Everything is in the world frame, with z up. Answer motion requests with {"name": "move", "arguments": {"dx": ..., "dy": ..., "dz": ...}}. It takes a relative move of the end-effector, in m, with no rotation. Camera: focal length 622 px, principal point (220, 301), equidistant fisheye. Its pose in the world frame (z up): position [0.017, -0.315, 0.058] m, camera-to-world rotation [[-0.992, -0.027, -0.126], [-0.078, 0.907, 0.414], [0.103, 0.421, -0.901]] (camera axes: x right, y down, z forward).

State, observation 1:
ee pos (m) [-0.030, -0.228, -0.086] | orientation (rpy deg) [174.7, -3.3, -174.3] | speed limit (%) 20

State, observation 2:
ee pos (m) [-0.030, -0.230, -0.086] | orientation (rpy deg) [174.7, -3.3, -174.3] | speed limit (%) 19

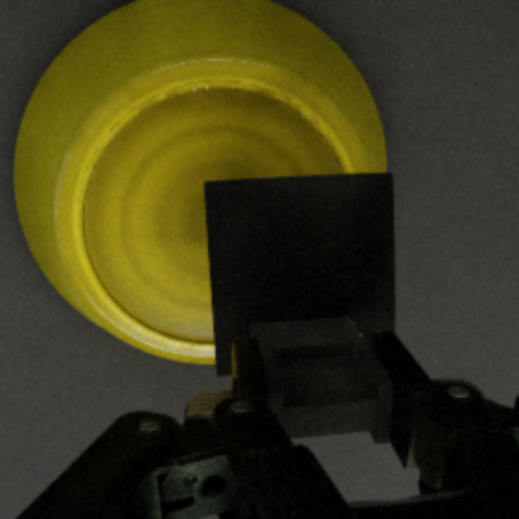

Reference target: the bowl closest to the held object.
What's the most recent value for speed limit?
19%
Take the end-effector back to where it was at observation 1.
{"name": "move", "arguments": {"dx": 0.000, "dy": 0.002, "dz": 0.000}}
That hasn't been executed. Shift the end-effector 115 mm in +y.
{"name": "move", "arguments": {"dx": 0.000, "dy": 0.115, "dz": 0.000}}
